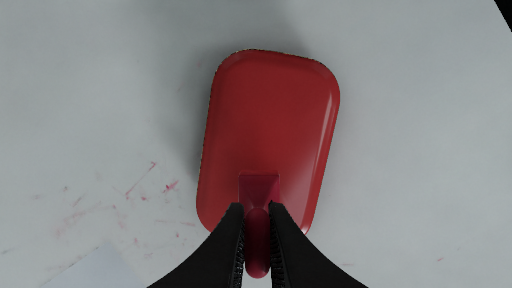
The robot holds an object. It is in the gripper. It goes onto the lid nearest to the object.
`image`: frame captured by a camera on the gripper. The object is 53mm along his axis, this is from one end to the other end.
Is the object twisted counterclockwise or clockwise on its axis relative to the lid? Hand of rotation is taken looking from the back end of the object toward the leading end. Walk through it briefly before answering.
Across its leading end, its midline runs from (240, 204) to (278, 205)
Matched to the lid, that would run from (241, 201) to (277, 208)
So it's rolled about 10° counterclockwise
Answer: counterclockwise
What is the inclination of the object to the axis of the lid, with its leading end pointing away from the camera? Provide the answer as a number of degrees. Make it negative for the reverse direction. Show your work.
If it were straight, the object would be seen about 24° from end-on
It's seen about 18° from end-on
Its back end leans 24 - 18 = 6° towards the camera, so its leading end points away from the camera
Answer: +6
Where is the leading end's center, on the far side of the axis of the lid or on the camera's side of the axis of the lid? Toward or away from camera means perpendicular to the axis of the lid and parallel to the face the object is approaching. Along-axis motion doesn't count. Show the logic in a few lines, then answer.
Leading end at (259, 204), lid at (263, 157)
Gap along the axis ≈ 28.0 mm
Pushed straight on, it lands at (261, 187)
Its miss has a component of 30.5 px away from the camera
Scale that way ≈ 1.45 px/mm
Offset = 30.5 / 1.45 = 21.0 mm
Answer: far side
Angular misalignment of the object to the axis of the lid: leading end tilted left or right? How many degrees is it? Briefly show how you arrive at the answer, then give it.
Leading end at (259, 204)
50 mm back along its center line: (257, 245)
If it were straight, that would be at (254, 256)
The difference has a component of 1.9 px right
At about 2.55 px/mm, that's 1.9 / 2.55 = 0.7 mm
Its back end leans asin(0.7 / 50) = 1° that way, so its leading end points left
Answer: left, 1°
